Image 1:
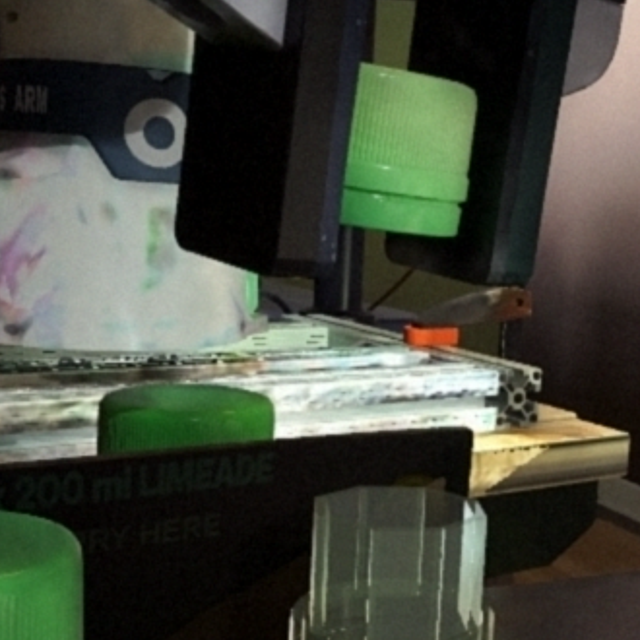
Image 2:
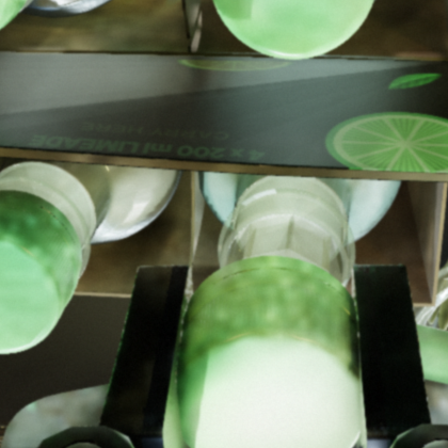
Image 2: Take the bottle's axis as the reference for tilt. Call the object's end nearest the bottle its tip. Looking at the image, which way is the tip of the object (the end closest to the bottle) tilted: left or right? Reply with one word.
left
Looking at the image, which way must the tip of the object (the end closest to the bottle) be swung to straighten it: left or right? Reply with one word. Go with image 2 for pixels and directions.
right
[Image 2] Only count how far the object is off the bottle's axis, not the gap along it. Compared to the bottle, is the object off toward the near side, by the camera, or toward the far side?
Toward the near side, 13.4 mm.
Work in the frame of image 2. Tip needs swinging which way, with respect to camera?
Away from the camera.
